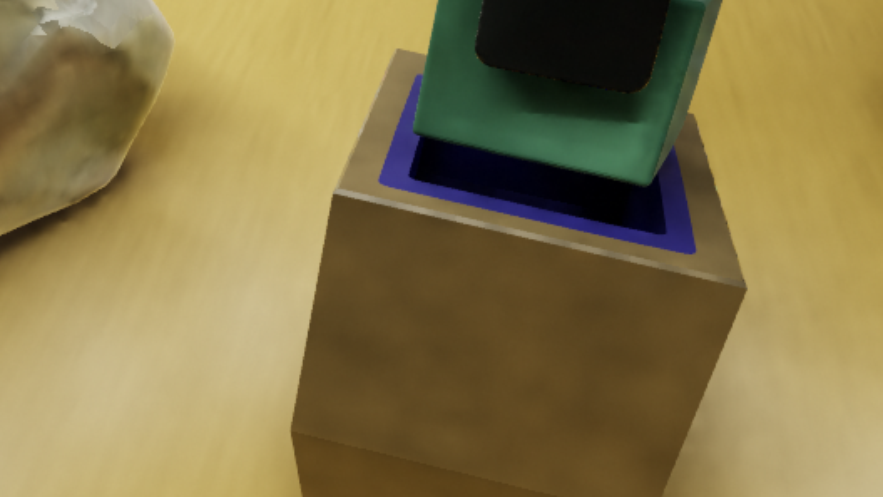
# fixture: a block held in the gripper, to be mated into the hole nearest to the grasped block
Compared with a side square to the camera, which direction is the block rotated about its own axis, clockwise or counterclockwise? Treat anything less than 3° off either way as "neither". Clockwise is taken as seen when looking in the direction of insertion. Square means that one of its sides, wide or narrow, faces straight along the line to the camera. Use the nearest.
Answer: Clockwise
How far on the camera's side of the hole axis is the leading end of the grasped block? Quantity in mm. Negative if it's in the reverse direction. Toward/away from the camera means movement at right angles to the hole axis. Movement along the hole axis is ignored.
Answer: -1
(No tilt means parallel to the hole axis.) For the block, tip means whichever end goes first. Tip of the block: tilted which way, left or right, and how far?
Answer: 2.7° to the right
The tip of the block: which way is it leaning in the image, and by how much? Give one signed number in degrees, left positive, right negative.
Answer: -2.7°
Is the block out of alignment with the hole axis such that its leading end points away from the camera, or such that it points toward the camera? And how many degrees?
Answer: 3.7° toward
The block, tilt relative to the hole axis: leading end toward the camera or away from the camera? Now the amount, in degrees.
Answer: 3.7° toward
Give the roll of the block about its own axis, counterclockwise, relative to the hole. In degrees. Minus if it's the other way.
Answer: -13.9
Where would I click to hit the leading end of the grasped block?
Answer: [554, 133]
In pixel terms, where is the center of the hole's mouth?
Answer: [540, 152]
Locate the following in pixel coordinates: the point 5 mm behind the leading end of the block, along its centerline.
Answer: [561, 101]
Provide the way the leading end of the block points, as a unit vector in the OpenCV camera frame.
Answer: [-0.14, 0.90, 0.42]
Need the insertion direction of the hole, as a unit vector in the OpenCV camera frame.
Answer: [-0.17, 0.86, 0.49]
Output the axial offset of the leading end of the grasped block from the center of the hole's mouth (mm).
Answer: 3
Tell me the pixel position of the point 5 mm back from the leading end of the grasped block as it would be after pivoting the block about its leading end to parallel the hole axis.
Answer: [563, 102]
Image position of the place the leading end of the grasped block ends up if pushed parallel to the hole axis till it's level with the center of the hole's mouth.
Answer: [549, 151]
